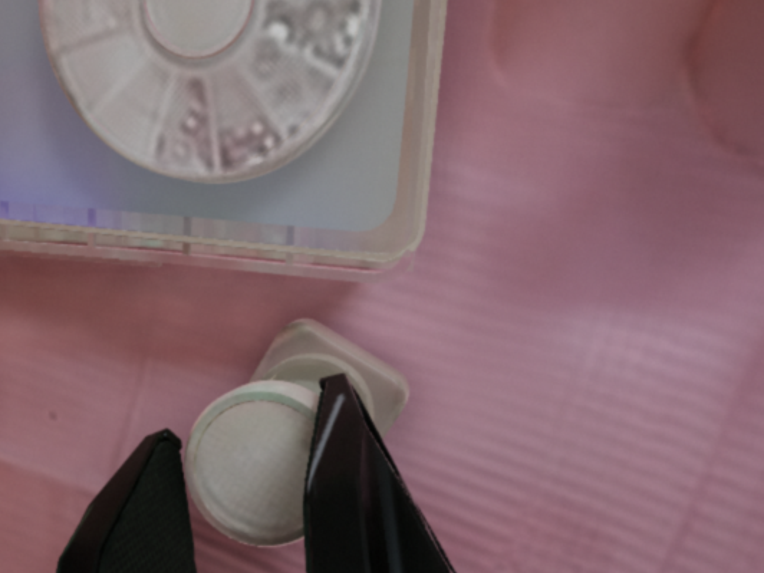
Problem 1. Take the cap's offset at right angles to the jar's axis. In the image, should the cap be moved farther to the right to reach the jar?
Yes
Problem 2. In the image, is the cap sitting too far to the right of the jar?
No
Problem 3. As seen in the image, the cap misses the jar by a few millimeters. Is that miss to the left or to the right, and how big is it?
To the left, 4 mm
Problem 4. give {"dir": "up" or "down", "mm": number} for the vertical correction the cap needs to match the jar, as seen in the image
{"dir": "up", "mm": 6}
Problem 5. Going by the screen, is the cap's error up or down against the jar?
The error is down on the screen.
